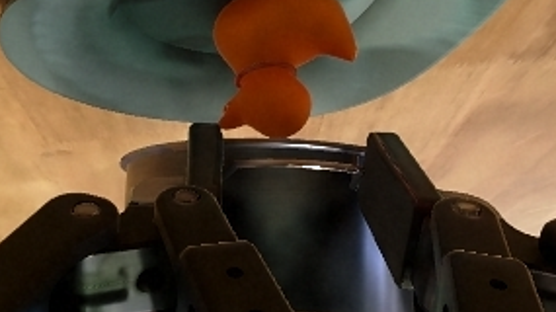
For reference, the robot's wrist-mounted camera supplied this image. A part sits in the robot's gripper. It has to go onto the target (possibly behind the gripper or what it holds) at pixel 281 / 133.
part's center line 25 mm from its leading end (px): (263, 244)
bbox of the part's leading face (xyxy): [119, 135, 415, 188]
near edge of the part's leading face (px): (251, 135)
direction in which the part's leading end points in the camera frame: [0.04, -0.96, 0.27]
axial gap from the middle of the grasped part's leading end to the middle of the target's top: 10.8 mm
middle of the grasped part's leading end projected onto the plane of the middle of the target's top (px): (260, 137)
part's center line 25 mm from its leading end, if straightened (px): (275, 241)

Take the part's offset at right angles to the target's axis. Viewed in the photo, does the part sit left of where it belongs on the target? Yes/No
Yes

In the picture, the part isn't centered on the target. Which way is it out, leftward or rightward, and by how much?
Leftward, 7.4 mm

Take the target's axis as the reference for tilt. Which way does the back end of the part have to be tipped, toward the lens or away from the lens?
Toward the lens

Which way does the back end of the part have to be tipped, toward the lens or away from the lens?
Toward the lens
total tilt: 13 degrees
